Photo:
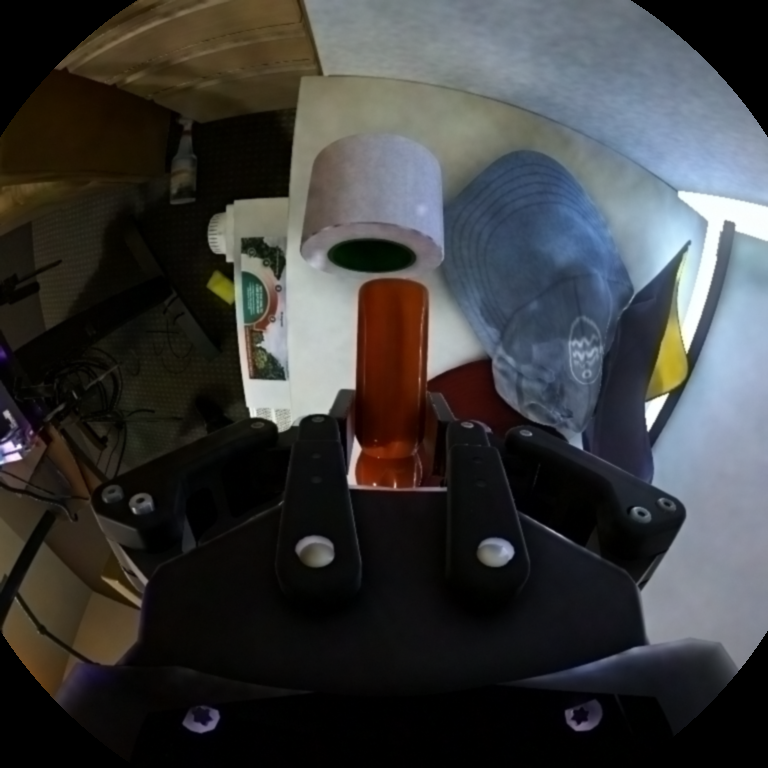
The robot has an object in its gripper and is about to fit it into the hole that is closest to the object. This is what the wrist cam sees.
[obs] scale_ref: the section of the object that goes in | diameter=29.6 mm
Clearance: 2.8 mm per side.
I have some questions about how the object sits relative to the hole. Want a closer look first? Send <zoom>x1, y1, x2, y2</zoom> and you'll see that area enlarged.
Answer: <zoom>160, 150, 580, 570</zoom>
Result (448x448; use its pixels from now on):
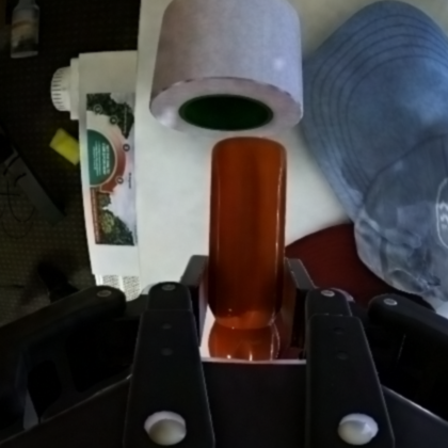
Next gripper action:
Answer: Tilt the object's rear end 6 degrees toward the viewer, pivoting on its leading end. Shift the object 10.0 mm to the left and 4.4 mm away from the viewer. Then guide it straight in.
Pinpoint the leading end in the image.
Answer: (249, 142)
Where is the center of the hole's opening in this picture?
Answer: (225, 114)
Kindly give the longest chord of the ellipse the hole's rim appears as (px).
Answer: 85 px
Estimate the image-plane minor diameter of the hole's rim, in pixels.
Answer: 33 px
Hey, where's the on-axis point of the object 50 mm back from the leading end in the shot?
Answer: (246, 269)
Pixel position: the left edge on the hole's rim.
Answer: (183, 114)
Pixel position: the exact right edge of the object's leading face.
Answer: (283, 144)
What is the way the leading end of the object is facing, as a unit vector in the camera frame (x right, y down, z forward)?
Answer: [0.03, -0.99, -0.10]
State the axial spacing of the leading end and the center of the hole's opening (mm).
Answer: 13.5 mm
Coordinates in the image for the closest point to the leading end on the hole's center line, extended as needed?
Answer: (224, 145)
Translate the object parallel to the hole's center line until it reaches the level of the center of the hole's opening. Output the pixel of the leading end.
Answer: (250, 111)
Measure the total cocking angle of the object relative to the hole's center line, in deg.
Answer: 6 degrees
